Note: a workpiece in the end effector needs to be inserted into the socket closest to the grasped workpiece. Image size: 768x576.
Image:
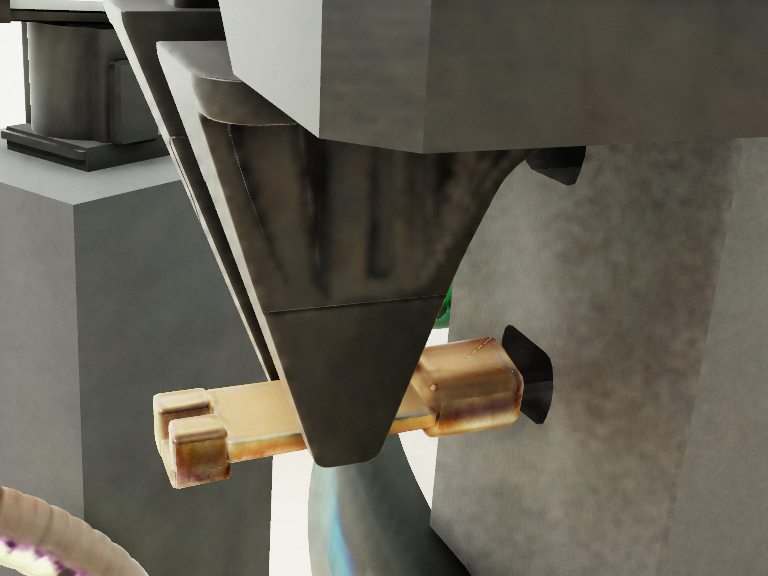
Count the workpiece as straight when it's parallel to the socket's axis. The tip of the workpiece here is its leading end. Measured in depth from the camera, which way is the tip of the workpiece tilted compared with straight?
Toward the camera
